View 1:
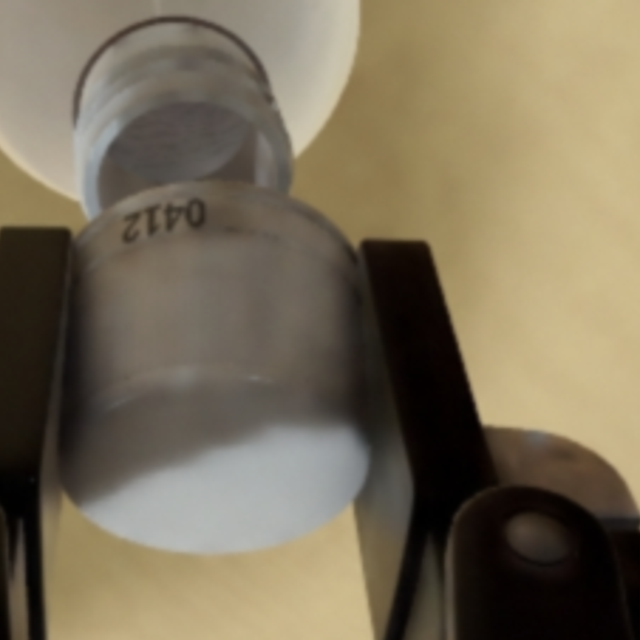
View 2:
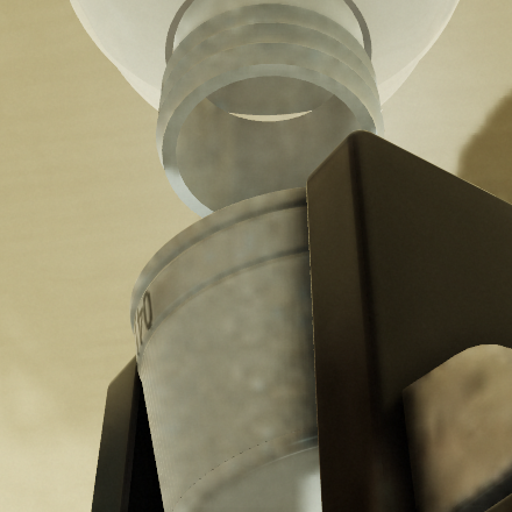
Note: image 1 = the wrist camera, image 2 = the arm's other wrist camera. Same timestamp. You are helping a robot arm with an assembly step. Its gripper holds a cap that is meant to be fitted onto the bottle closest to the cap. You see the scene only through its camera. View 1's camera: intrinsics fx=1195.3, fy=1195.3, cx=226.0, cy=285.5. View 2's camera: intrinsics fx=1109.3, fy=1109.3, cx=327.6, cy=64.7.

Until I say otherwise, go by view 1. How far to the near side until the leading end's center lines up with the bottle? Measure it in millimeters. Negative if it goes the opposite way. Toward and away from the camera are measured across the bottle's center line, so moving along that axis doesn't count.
+2.0
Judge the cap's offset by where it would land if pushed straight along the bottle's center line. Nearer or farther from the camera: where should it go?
nearer
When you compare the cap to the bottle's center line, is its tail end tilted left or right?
left
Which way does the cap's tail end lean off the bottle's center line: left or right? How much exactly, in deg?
left, 8°
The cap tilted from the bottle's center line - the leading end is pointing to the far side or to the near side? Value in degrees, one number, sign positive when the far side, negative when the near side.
-13
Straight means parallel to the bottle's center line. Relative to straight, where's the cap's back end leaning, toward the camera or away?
It's leaning away from the camera.
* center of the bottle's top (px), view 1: (188, 185)
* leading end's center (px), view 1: (211, 292)
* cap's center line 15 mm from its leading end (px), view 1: (212, 405)
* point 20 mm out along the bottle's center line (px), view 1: (205, 273)
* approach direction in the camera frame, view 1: [-0.12, -0.54, 0.84]
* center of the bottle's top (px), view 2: (271, 154)
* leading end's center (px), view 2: (293, 286)
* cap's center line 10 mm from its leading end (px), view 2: (312, 376)
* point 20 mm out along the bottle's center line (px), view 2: (273, 277)
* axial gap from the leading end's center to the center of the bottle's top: 20.8 mm
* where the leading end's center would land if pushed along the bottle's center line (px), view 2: (287, 158)
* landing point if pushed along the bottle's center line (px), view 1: (192, 199)
